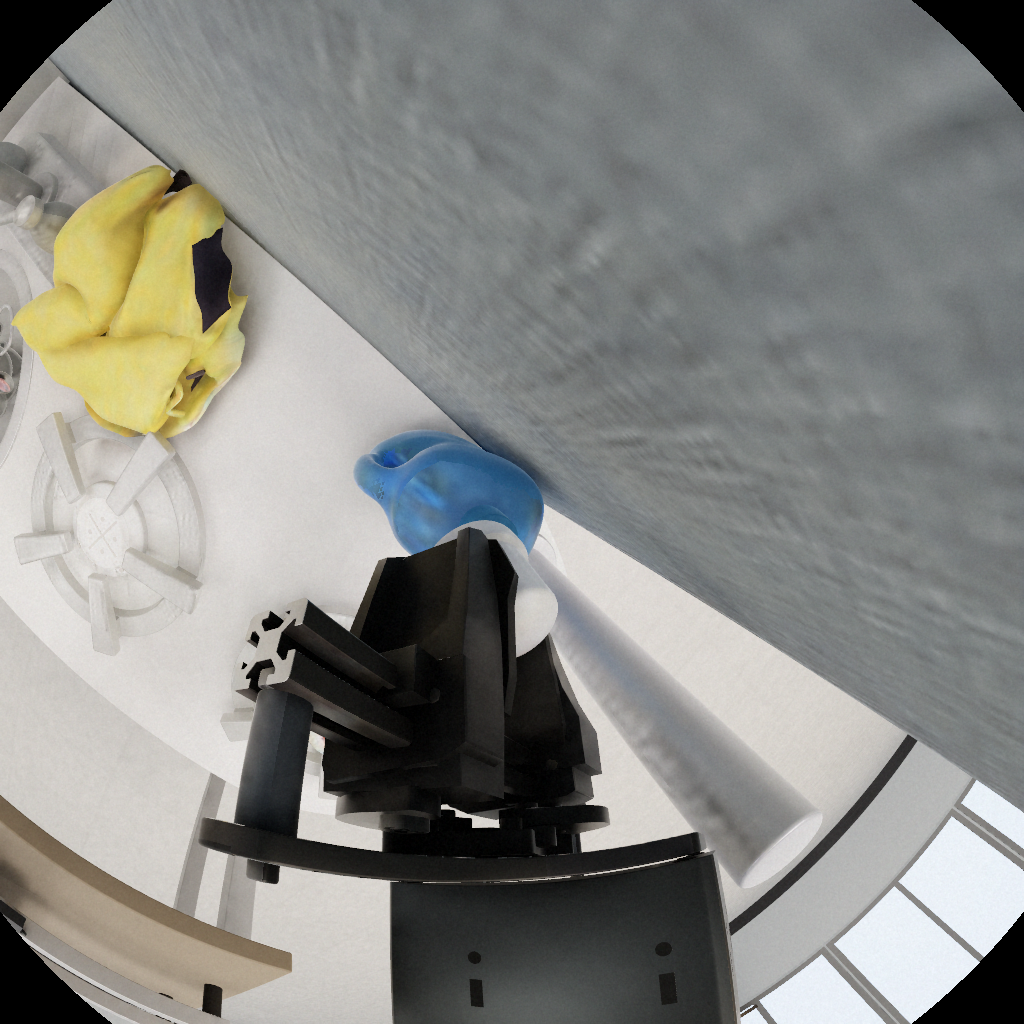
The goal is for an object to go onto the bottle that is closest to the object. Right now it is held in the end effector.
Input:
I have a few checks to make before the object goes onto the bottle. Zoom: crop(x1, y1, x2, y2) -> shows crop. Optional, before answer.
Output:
crop(350, 450, 550, 650)
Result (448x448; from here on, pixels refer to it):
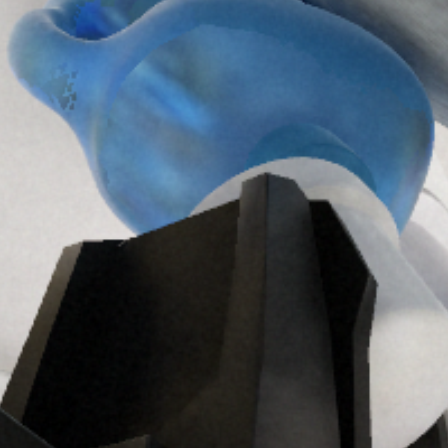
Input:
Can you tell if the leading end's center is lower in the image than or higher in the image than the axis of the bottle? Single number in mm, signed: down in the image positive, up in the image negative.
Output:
+0.2
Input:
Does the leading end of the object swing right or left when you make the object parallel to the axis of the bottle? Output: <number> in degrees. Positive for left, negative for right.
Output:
-13.0
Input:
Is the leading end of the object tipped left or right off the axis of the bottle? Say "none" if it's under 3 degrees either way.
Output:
Left
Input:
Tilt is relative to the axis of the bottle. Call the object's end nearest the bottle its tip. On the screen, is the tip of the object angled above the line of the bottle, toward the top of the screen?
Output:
Yes
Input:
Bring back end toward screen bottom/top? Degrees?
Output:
Toward screen top, 15.8°
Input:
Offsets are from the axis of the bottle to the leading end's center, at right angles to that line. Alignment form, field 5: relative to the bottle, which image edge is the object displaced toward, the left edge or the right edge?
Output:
Left edge
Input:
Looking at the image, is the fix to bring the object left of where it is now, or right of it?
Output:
The fix is to bring it right.
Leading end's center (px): [272, 258]
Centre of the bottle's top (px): [319, 204]
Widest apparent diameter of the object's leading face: 235 px
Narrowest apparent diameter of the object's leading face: 171 px
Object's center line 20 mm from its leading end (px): [360, 375]
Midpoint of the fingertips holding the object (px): [280, 291]
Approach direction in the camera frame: [-0.28, -0.23, 0.93]
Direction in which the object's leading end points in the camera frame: [-0.48, -0.46, 0.75]
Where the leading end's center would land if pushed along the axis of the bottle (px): [245, 211]
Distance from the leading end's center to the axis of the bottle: 9.4 mm
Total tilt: 20.7 degrees
